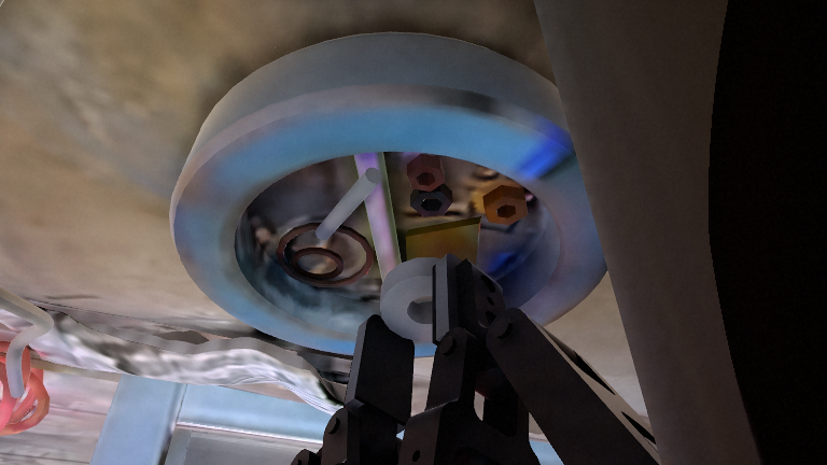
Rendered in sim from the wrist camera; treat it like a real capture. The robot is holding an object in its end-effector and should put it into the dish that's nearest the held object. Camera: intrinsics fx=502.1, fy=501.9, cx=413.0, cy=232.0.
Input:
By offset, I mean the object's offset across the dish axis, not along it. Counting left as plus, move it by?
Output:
10.0 mm

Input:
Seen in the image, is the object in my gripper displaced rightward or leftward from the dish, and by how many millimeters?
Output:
Rightward, 10.0 mm

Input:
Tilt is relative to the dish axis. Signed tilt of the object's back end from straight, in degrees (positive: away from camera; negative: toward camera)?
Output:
-15°
